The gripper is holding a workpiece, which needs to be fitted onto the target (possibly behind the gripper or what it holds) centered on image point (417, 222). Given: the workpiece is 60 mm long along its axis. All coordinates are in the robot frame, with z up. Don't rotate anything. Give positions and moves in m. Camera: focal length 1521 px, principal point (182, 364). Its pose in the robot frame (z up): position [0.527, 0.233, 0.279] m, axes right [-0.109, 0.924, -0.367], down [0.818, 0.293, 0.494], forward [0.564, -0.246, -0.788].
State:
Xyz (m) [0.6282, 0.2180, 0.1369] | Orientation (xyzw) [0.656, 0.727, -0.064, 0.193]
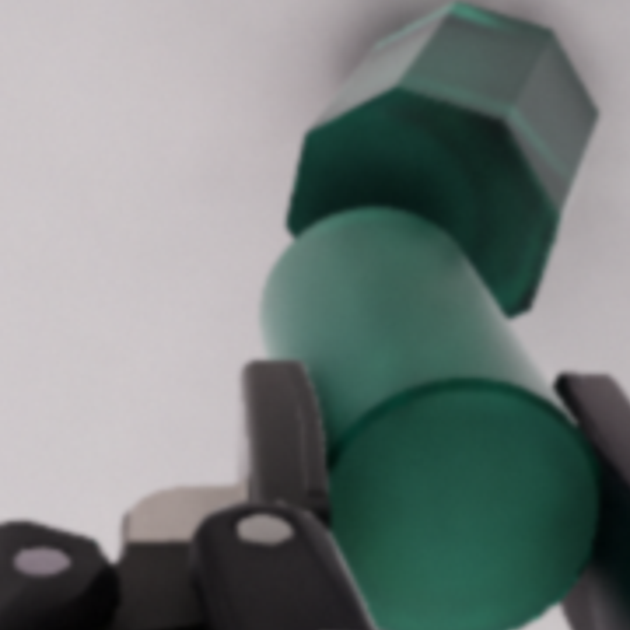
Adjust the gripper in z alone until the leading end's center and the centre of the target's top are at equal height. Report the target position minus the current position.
[0.0000, 0.0000, -0.0183]
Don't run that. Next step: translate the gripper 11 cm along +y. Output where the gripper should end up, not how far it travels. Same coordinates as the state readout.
[0.6282, 0.3280, 0.1369]
